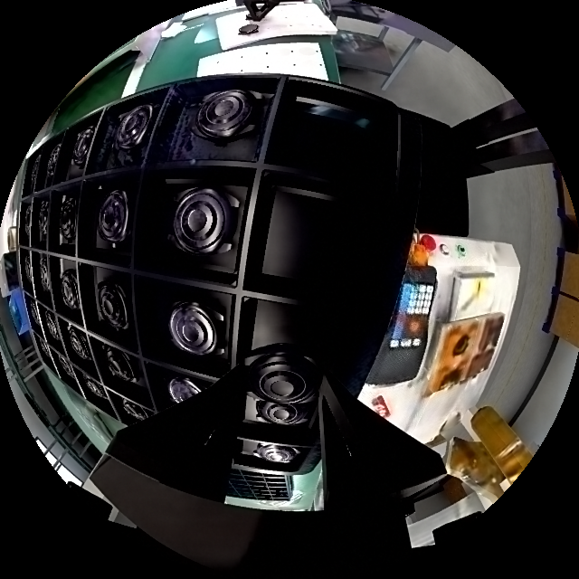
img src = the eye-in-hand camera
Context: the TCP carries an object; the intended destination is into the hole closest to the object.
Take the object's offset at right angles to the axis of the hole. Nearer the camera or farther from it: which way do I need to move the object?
Nearer the camera.
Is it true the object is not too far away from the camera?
No
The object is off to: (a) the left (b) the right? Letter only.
a
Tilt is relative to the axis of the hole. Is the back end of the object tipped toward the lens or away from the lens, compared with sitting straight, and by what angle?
Away from the lens, 6°
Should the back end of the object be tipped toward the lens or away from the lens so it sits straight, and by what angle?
Toward the lens, 6°
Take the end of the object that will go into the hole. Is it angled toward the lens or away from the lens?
Toward the lens
